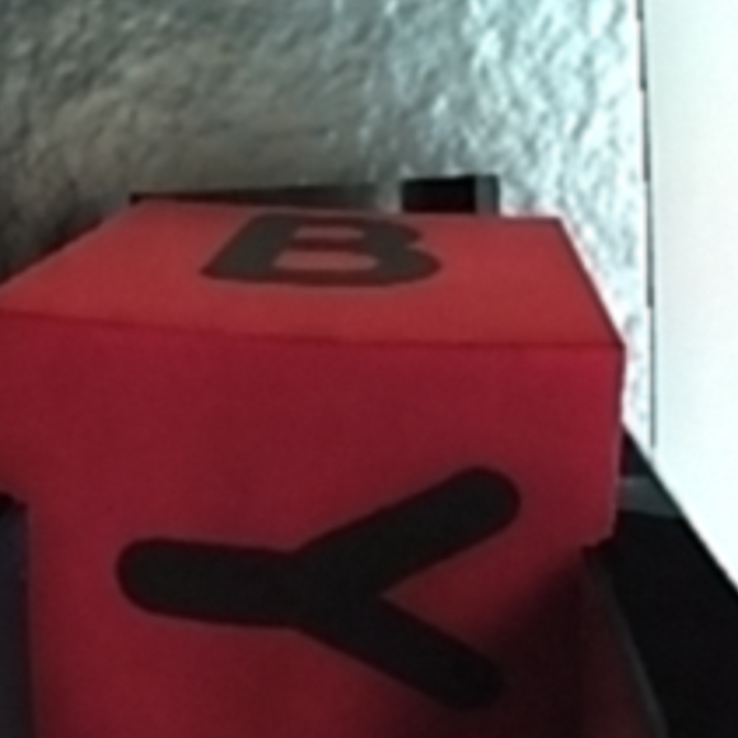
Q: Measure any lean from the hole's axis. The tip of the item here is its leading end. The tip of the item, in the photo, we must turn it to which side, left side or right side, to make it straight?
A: left
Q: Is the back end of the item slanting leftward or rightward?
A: It slants leftward.
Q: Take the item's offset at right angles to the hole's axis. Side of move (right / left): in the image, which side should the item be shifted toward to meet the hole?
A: Left
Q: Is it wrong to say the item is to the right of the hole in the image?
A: No
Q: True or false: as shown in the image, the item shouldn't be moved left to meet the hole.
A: False
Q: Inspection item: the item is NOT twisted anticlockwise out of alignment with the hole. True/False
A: True
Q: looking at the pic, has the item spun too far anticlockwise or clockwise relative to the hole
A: clockwise
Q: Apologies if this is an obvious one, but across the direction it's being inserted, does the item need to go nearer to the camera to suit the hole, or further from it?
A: nearer
